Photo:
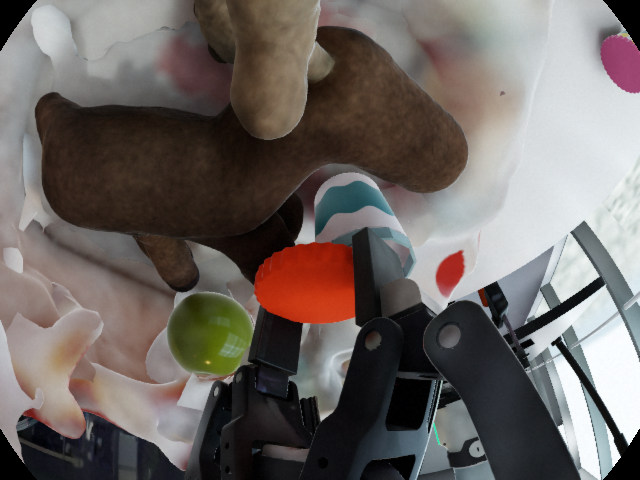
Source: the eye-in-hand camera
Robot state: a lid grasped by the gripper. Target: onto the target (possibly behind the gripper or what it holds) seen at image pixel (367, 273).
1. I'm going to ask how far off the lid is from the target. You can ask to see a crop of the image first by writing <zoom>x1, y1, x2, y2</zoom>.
<zoom>150, 130, 480, 460</zoom>
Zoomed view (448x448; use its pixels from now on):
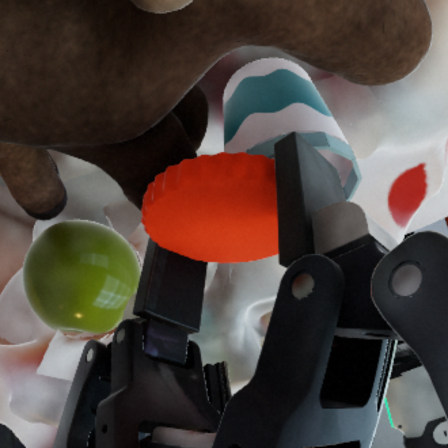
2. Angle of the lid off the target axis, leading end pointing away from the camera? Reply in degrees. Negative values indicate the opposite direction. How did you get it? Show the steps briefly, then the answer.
Leading end at [229, 207]
10 mm back along its center line: [230, 236]
If it were straight, that would be at [232, 235]
The difference has a component of 0.1 px away from the camera
At about 1.69 px/mm, that's 0.1 / 1.69 = 0.1 mm
Its rear end leans asin(0.1 / 10) = 1° that way, so its leading end points toward the camera
Answer: -1
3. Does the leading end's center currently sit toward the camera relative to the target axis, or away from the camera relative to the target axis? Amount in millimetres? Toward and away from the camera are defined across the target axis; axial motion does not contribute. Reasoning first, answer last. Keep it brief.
Leading end at [229, 207], target at [295, 194]
Gap along the axis ≈ 4.4 mm
Pushed straight on, it lands at [228, 195]
Its miss has a component of 11.8 px toward the camera
Scale that way ≈ 1.78 px/mm
Offset = 11.8 / 1.78 = 6.6 mm
Answer: toward, 6.6 mm
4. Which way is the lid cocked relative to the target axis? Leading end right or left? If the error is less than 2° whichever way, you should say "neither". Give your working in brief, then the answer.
Leading end at [229, 207]
10 mm back along its center line: [230, 236]
If it were straight, that would be at [232, 235]
The difference has a component of 2.6 px left
At about 3.46 px/mm, that's 2.6 / 3.46 = 0.8 mm
Its rear end leans asin(0.8 / 10) = 5° that way, so its leading end points right
Answer: right
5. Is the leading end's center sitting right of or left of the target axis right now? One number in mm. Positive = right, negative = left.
-21.0
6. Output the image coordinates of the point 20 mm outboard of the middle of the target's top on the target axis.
[308, 249]
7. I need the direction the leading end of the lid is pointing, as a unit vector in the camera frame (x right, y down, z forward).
[-0.03, -0.74, 0.67]
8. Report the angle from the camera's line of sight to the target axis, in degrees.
57°
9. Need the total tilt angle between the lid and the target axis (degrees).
4°
